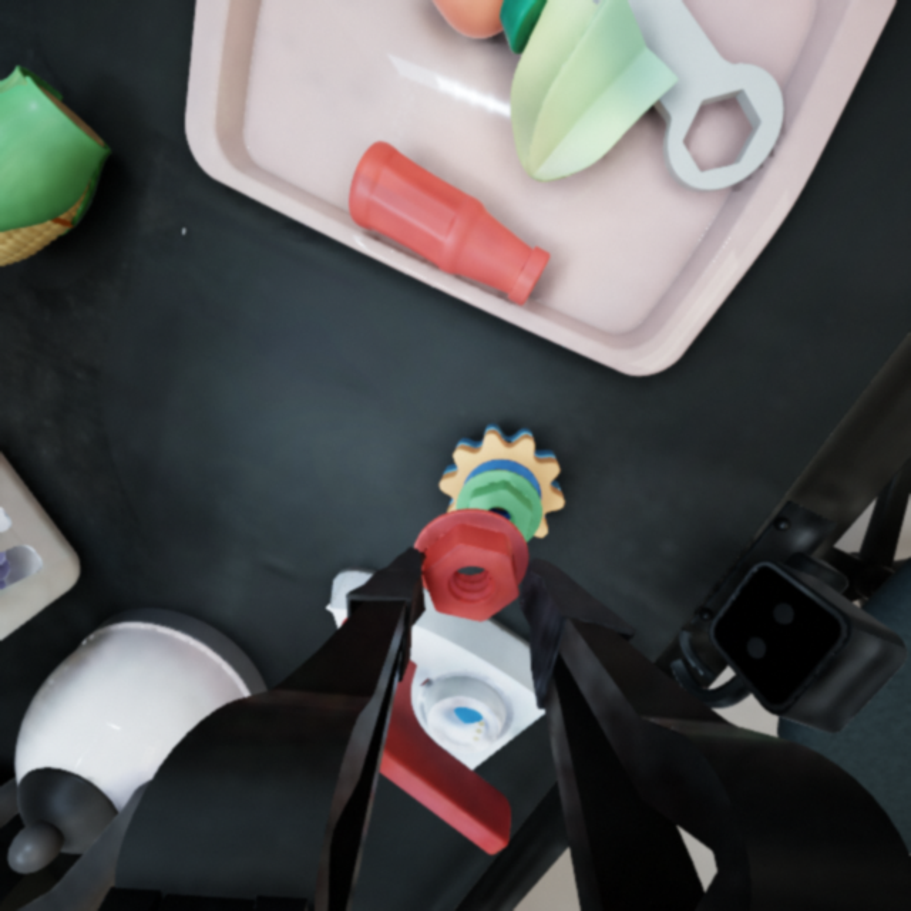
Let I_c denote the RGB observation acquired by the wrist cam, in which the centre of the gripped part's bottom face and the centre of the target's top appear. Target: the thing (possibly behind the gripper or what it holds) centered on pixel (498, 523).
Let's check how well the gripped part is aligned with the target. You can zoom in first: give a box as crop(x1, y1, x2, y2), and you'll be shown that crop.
crop(330, 410, 570, 650)
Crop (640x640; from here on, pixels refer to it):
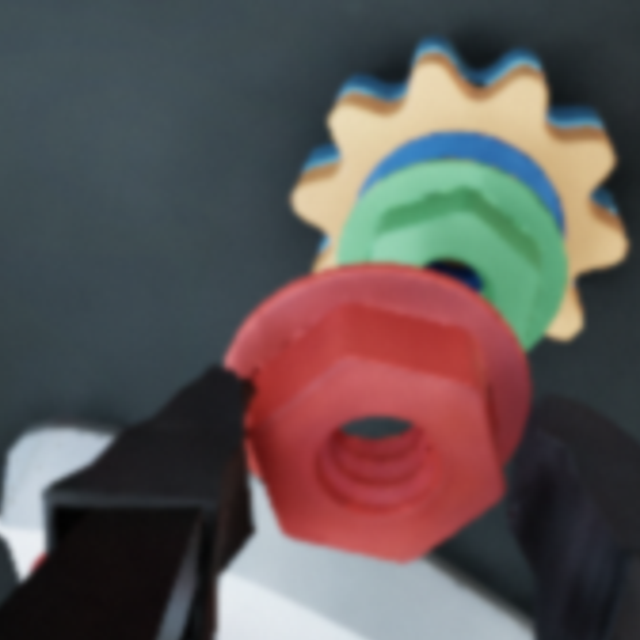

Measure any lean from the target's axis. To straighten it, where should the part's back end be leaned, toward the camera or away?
It should be leaned toward the camera.

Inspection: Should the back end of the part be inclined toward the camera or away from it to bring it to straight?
The back end should be inclined 7° toward the camera.

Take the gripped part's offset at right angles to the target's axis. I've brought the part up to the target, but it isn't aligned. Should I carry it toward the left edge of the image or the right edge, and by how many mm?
The right edge, 7.7 mm

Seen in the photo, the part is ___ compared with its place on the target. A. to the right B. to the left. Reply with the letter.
B

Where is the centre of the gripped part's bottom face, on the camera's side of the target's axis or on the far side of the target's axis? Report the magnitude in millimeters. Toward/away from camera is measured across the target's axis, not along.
2.9 mm to the camera's side

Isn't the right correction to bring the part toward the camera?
No

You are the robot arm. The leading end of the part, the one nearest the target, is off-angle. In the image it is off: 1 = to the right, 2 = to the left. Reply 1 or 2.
2

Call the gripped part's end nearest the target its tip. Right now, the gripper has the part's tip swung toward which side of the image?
Left

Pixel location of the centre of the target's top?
(449, 301)

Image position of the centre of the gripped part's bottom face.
(375, 391)

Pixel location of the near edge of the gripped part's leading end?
(391, 259)

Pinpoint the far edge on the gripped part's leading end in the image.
(360, 509)

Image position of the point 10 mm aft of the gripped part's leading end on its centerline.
(377, 450)

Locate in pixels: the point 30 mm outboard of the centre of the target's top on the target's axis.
(441, 413)

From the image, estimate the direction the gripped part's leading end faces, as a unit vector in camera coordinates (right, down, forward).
[0.01, -0.40, 0.92]

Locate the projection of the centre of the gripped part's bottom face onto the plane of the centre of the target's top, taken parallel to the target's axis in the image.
(396, 275)

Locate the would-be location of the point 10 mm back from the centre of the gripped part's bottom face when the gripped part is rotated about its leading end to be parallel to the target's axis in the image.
(366, 439)

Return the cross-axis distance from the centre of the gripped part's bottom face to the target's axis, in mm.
8.3
